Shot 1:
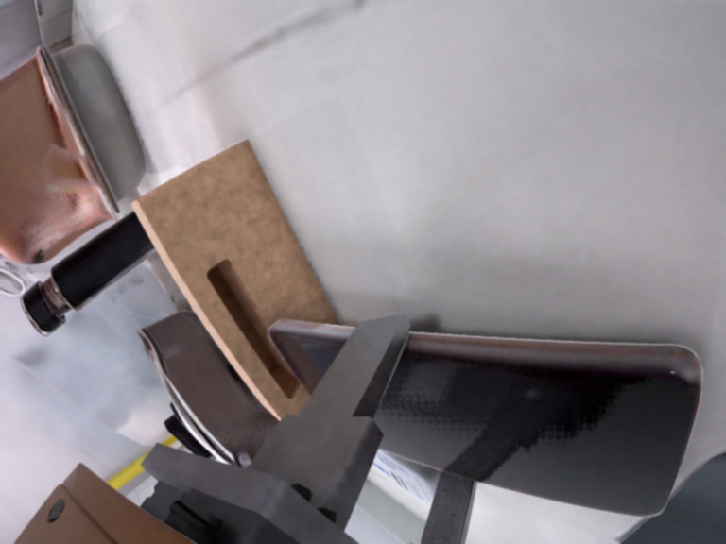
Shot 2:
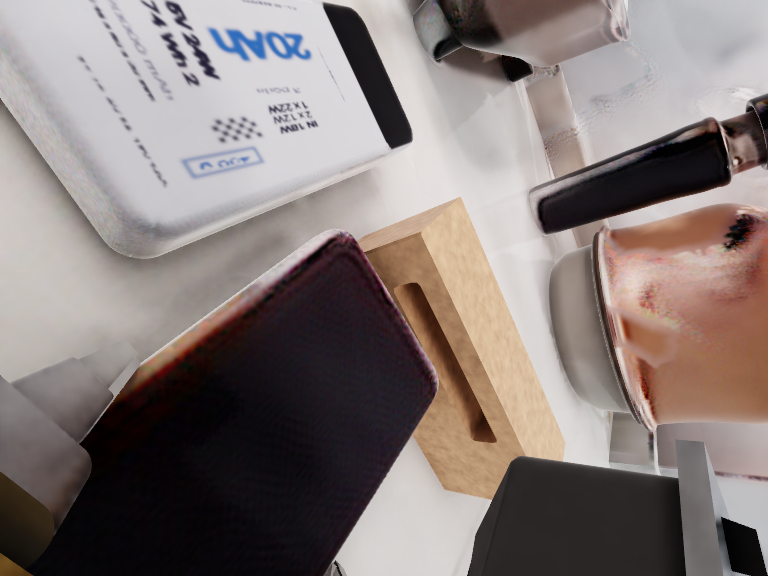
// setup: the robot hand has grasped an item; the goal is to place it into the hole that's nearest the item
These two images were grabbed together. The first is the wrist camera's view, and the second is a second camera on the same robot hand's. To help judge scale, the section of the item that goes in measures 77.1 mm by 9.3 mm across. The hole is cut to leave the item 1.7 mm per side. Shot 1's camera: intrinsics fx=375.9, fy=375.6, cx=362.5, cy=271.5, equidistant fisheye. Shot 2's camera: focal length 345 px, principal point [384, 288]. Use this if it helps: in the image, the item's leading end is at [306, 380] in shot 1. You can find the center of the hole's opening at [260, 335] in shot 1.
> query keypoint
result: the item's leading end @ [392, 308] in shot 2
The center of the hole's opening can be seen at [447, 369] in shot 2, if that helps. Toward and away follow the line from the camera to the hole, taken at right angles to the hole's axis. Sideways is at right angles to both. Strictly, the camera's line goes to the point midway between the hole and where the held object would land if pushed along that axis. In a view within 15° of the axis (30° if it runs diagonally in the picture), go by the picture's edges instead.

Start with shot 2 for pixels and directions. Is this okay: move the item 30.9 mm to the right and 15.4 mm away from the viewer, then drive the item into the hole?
Not yet. Tilt the item's rear end 10.2 deg toward the viewer, pivoting on its leading end. Then make that move, and guide it straight in.
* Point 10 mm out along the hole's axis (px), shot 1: [268, 341]
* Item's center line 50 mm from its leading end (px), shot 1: [377, 402]
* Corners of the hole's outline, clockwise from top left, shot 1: [204, 272], [228, 256], [307, 385], [289, 400]
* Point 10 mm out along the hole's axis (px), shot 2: [438, 386]
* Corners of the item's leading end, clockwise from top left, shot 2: [337, 234], [351, 228], [441, 374], [425, 372]
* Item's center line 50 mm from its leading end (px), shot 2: [298, 413]
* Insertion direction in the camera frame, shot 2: [0.50, -0.49, 0.72]
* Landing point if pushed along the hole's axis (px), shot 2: [398, 301]
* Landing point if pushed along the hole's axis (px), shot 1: [301, 377]
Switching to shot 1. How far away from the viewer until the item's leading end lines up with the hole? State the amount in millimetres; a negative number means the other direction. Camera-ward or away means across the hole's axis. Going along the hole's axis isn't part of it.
-34.1
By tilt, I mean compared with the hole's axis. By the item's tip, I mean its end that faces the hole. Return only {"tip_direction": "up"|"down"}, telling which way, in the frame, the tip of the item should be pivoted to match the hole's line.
{"tip_direction": "up"}
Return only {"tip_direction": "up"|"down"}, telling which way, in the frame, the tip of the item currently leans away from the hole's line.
{"tip_direction": "down"}
